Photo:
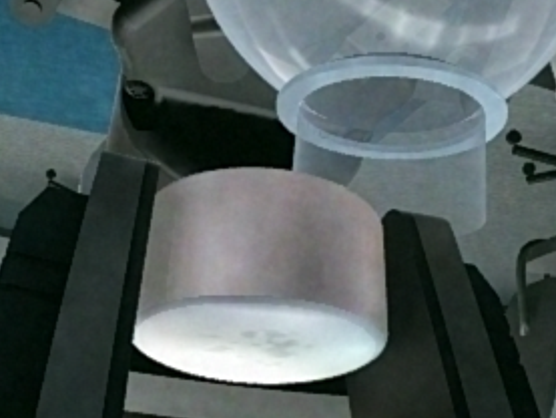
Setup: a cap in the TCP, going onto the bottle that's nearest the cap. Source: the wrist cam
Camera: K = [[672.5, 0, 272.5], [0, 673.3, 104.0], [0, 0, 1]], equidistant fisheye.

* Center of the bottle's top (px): (391, 119)
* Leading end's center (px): (261, 235)
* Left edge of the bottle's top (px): (274, 111)
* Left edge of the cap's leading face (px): (142, 230)
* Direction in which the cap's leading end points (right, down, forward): [0.04, -0.77, 0.64]
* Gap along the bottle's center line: 0.0172 m
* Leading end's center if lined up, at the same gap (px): (385, 246)
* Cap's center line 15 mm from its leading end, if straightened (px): (247, 355)
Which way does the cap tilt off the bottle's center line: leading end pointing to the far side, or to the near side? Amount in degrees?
Far side, 16 deg
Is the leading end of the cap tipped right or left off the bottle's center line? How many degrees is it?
Left, 5 deg
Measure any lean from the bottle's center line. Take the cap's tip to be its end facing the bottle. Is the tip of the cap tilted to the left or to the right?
The tip is tilted to the left.
